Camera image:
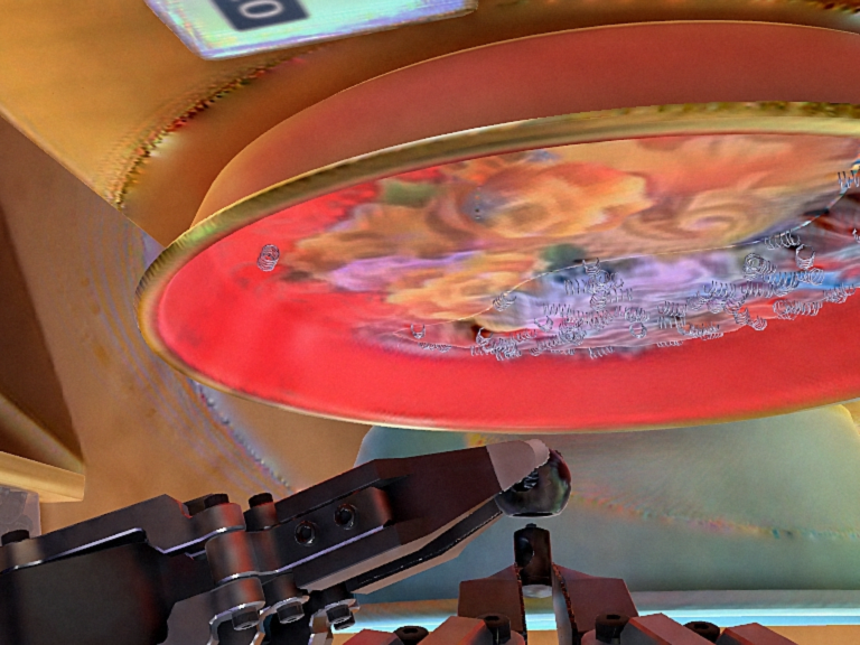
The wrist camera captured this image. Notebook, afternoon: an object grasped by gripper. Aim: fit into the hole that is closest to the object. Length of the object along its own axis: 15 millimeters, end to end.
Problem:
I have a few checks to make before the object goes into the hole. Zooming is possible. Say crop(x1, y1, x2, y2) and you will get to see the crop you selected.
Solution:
crop(460, 490, 600, 630)
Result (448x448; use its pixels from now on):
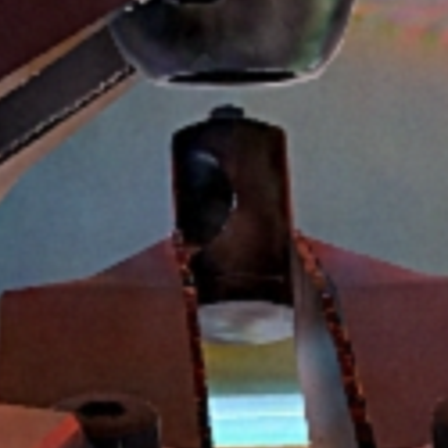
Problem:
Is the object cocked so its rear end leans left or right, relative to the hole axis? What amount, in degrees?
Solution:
0°
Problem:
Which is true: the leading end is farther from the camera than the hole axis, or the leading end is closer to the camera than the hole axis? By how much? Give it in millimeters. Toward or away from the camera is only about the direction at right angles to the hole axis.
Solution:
Farther, 3.4 mm
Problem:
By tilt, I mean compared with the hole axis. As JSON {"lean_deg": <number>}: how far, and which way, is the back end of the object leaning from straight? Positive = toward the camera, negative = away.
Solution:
{"lean_deg": 16}
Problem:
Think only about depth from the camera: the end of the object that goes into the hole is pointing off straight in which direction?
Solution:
Away from the camera
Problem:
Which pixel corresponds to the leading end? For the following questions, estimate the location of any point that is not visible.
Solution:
(226, 111)
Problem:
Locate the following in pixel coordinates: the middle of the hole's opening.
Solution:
(232, 77)
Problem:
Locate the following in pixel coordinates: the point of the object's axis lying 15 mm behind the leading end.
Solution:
(238, 319)
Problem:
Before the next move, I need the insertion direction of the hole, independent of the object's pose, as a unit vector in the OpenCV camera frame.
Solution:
[-0.02, -0.95, 0.30]
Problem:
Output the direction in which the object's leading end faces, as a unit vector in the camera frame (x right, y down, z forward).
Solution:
[0.00, -0.84, 0.55]
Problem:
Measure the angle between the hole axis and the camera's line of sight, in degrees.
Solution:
84°
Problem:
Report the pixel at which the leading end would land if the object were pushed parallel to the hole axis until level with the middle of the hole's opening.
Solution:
(225, 83)
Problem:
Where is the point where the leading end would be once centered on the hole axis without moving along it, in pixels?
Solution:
(234, 106)
